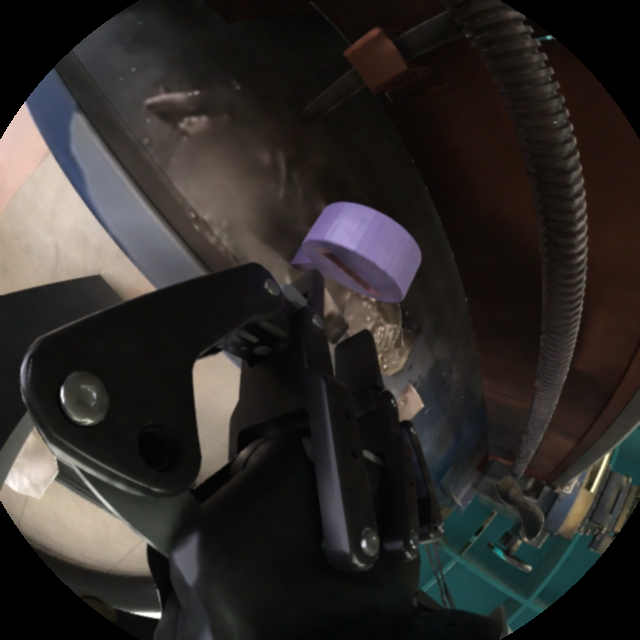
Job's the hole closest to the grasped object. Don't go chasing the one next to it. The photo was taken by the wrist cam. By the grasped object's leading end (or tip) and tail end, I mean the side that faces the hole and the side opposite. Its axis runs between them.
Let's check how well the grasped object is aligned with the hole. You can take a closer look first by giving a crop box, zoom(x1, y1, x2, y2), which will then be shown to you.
zoom(290, 200, 450, 360)
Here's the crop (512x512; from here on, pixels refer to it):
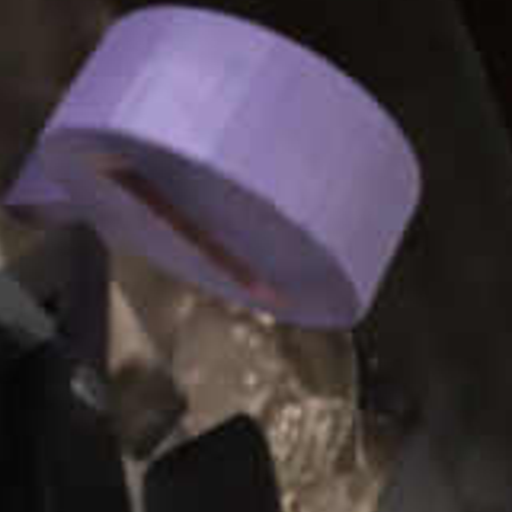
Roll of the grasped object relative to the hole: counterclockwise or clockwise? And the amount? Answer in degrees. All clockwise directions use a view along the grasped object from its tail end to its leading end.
Clockwise, 21°
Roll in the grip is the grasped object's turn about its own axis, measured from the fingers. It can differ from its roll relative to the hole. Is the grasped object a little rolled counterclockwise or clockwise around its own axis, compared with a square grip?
Clockwise
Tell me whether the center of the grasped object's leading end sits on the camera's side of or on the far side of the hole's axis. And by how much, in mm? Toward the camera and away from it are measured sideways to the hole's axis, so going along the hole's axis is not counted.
Camera's side, 9 mm
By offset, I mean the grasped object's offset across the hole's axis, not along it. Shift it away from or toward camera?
Away
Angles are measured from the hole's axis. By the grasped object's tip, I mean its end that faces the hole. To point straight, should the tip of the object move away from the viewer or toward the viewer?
toward
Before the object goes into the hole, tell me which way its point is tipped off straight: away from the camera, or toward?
Away
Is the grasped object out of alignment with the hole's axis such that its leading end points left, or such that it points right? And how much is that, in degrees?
Right, 11°
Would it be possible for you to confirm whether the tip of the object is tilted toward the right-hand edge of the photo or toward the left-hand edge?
It is tilted toward the right-hand edge.
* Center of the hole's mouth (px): [196, 236]
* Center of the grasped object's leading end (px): [139, 336]
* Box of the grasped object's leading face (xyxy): [71, 252, 196, 406]
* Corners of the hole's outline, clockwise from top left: [100, 170], [132, 169], [282, 298], [246, 292]
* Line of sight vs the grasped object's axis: 77°
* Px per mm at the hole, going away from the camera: 1.7
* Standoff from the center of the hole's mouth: 21 mm
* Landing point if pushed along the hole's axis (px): [203, 222]
